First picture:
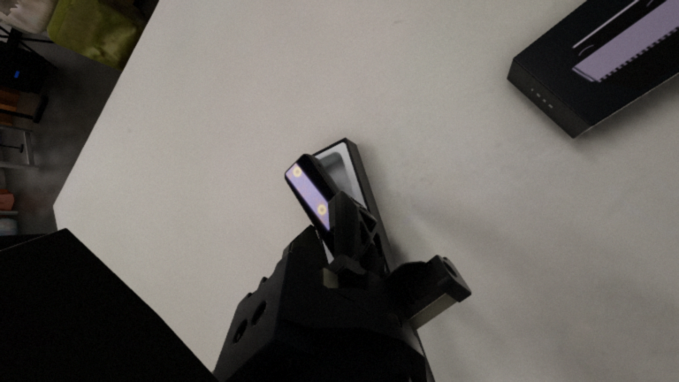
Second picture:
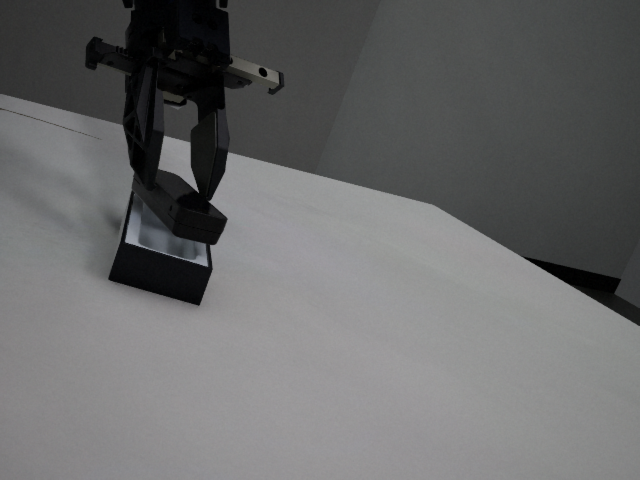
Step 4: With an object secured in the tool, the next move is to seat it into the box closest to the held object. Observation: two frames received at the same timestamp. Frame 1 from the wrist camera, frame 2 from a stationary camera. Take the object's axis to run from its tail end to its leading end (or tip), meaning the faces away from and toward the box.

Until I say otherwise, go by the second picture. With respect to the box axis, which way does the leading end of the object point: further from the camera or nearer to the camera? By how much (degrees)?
nearer, 3°
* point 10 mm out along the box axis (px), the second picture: [174, 208]
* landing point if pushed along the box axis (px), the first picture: [339, 211]
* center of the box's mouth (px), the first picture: [339, 211]
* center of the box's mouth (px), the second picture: [168, 224]
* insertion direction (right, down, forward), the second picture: [-0.35, 0.91, 0.23]

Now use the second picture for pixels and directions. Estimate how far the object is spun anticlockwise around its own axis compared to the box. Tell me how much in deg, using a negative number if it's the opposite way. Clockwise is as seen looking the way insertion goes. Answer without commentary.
+18
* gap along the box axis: 5 mm
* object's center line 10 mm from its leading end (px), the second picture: [176, 198]

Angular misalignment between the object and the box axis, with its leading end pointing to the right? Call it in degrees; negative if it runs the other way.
0
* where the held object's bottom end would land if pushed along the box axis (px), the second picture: [167, 224]
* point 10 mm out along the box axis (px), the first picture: [332, 211]
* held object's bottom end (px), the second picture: [170, 216]
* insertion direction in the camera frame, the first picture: [0.45, 0.09, 0.89]
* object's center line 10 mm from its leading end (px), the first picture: [329, 211]
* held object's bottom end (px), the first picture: [336, 211]

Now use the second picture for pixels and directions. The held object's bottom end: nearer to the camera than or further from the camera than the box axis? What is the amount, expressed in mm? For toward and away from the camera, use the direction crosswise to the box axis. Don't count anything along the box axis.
0 mm

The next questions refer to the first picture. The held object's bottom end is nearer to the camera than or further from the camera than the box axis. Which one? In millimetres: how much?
0 mm

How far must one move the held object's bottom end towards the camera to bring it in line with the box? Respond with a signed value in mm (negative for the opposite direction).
0

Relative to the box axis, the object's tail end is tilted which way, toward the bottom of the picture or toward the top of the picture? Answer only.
down

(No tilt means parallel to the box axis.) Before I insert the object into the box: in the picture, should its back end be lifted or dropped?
Lifted
